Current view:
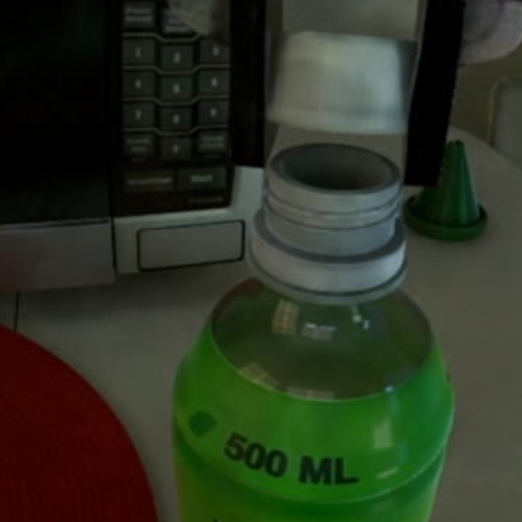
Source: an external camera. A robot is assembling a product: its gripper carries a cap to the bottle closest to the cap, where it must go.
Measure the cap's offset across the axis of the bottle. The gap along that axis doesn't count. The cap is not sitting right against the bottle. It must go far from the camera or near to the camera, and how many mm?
Near to the camera, by 3.7 mm.
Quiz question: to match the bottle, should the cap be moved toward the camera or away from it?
Toward it
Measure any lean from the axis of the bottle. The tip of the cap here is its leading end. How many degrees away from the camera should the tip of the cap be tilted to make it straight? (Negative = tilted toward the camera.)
14°
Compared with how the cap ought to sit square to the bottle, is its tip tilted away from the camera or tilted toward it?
Toward it
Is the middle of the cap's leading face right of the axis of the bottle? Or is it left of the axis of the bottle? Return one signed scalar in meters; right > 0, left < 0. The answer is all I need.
-0.0002
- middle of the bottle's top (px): (335, 166)
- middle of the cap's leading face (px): (338, 124)
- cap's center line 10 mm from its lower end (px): (342, 73)
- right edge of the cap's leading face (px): (415, 131)
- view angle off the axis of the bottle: 67 degrees
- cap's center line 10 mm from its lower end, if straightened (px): (343, 75)
